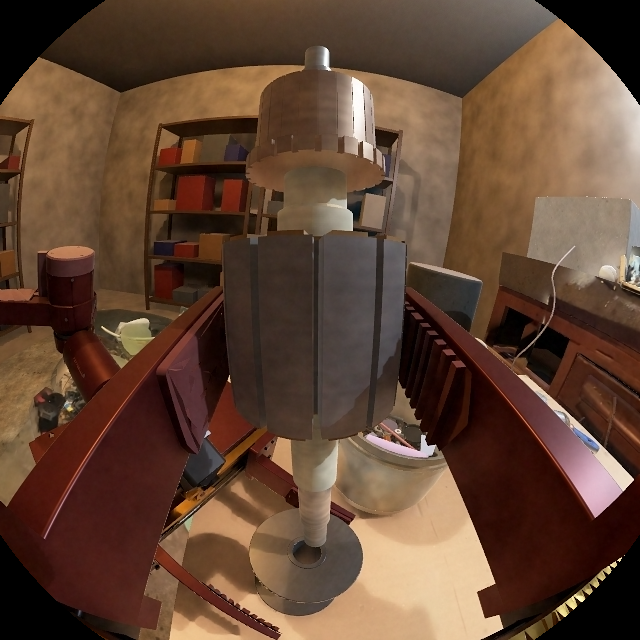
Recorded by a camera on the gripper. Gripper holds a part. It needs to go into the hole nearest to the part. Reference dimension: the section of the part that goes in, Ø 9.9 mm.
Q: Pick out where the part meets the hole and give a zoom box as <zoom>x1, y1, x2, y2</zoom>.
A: <zoom>250, 500, 350, 600</zoom>
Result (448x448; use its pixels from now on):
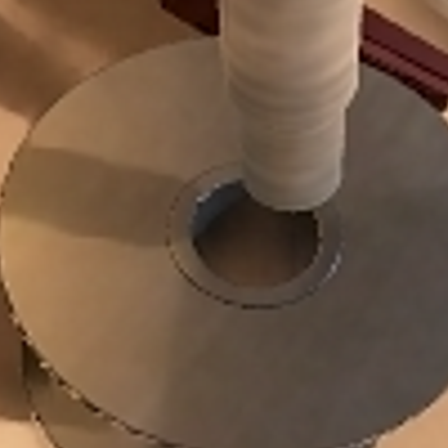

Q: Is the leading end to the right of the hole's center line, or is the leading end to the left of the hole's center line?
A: Right

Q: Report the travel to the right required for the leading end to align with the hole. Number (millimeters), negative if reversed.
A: -1.6

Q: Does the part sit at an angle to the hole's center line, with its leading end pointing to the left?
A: No

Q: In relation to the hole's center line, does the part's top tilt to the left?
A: Yes

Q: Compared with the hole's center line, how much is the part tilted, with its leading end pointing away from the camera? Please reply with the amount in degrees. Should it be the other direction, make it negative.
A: -5

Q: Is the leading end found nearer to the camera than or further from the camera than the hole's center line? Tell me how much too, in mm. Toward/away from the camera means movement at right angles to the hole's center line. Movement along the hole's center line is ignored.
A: Further, 2.7 mm

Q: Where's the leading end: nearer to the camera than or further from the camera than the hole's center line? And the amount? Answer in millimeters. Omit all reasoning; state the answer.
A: Further, 2.7 mm
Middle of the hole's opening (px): (255, 232)
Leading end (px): (291, 176)
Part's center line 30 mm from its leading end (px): (290, 9)
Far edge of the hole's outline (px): (273, 182)
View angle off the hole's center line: 21°
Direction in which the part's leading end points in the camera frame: [-0.01, 0.98, 0.21]
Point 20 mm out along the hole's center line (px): (277, 167)
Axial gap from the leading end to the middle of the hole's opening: 12.7 mm
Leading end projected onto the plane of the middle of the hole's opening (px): (277, 217)
